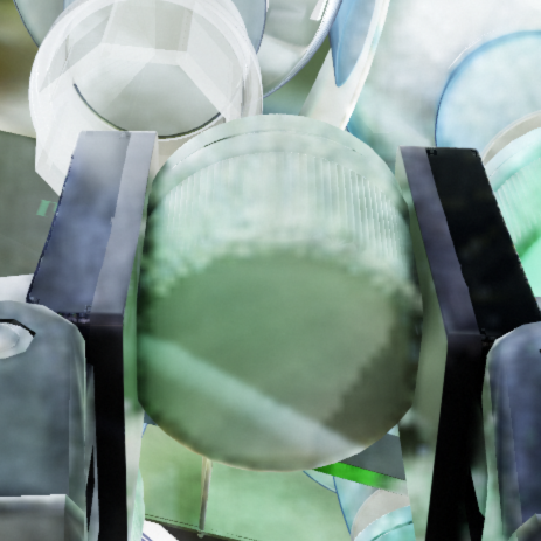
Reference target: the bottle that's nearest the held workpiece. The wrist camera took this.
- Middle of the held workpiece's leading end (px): (273, 232)
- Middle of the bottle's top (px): (136, 143)
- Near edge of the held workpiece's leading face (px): (289, 112)
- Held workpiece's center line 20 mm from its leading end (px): (276, 363)
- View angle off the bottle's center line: 24°
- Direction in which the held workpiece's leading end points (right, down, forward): [0.03, -0.56, 0.83]
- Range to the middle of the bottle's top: 12.9 cm
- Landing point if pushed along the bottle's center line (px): (273, 200)
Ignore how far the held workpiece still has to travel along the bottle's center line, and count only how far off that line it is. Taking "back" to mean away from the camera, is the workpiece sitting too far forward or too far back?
too far back
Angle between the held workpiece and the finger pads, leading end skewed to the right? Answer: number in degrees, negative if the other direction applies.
0
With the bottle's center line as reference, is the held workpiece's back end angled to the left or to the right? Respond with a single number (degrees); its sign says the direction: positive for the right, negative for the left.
1
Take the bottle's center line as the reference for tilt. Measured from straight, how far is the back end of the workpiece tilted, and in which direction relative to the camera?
5°, away from the camera
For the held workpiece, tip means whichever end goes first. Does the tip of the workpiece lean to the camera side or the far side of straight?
It leans to the camera side, by 5°.
